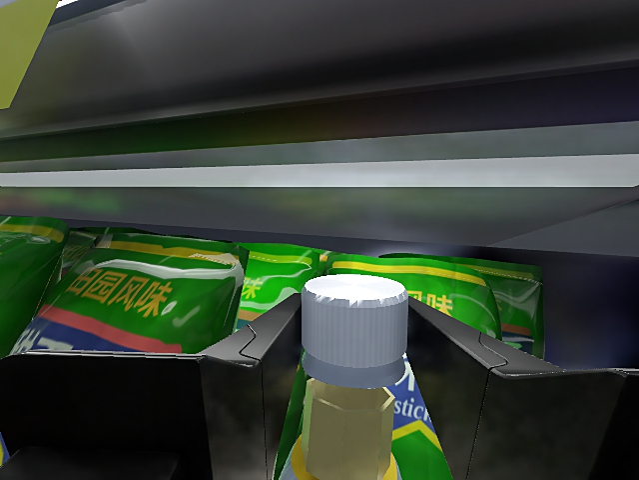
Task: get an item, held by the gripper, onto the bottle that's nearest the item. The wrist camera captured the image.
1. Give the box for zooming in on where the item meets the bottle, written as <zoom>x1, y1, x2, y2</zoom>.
<zoom>270, 240, 480, 450</zoom>
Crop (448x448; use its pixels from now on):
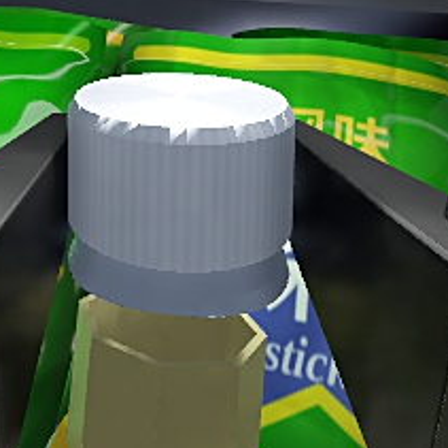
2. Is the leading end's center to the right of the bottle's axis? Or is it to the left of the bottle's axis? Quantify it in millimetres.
0 mm
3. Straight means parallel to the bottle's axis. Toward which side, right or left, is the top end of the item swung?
left
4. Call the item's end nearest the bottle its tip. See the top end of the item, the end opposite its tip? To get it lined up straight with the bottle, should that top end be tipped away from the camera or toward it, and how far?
Away from the camera, 9 degrees.
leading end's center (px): (176, 249)
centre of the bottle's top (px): (169, 317)
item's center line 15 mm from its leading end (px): (178, 162)
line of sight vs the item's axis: 62°
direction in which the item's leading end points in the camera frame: [0.00, 1.00, 0.09]
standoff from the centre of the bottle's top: 11 mm
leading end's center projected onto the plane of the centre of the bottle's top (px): (171, 316)
